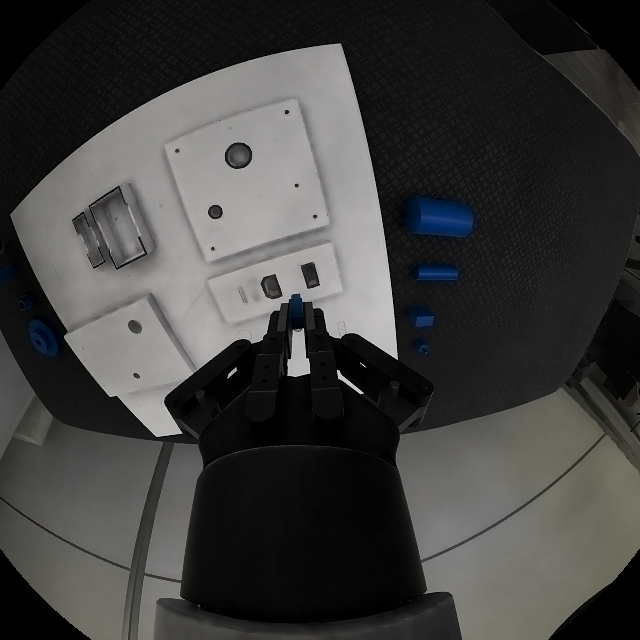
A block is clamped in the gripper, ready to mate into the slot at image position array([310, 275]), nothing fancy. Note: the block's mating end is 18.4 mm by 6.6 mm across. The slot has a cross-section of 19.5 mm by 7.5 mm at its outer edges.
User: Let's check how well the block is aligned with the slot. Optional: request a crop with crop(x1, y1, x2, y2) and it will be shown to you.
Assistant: crop(230, 250, 330, 350)
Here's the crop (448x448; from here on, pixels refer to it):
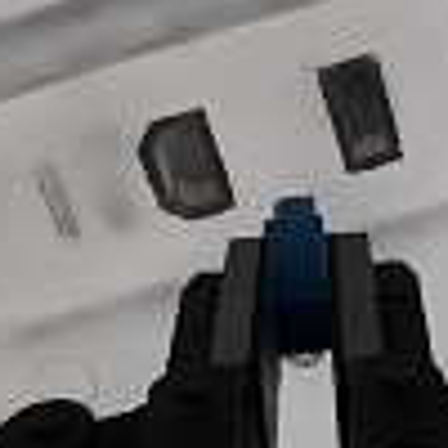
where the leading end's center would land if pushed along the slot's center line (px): [289, 142]
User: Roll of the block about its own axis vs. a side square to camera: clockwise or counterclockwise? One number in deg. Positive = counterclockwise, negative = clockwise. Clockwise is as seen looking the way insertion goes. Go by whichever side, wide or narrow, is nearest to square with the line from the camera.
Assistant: 10.6
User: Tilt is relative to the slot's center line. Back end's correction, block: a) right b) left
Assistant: a
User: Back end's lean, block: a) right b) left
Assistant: b
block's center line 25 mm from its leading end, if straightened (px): [315, 322]
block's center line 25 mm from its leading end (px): [302, 325]
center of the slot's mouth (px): [361, 115]
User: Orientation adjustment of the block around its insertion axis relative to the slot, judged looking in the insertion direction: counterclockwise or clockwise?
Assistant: counterclockwise
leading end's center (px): [303, 243]
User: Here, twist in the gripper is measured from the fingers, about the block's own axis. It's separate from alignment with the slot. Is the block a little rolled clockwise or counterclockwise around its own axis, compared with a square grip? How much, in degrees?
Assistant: counterclockwise, 5.8°
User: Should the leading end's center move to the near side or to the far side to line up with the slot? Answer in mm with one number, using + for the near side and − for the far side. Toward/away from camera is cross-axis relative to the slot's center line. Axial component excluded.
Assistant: 3
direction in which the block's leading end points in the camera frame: [-0.06, -0.55, 0.83]
